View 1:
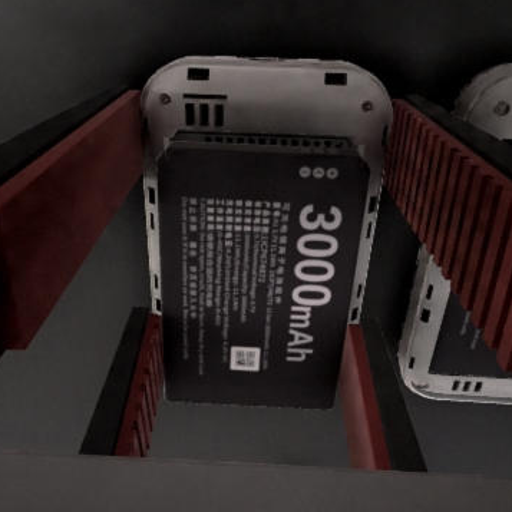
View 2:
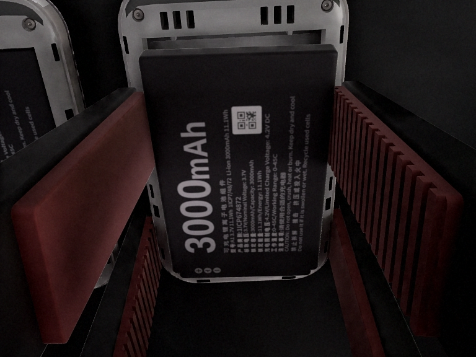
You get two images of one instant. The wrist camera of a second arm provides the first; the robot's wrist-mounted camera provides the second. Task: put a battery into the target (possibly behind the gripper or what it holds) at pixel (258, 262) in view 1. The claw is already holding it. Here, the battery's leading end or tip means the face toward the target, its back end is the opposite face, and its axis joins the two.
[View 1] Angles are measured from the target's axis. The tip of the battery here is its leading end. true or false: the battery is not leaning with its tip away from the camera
false
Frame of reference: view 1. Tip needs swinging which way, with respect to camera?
Toward the camera.
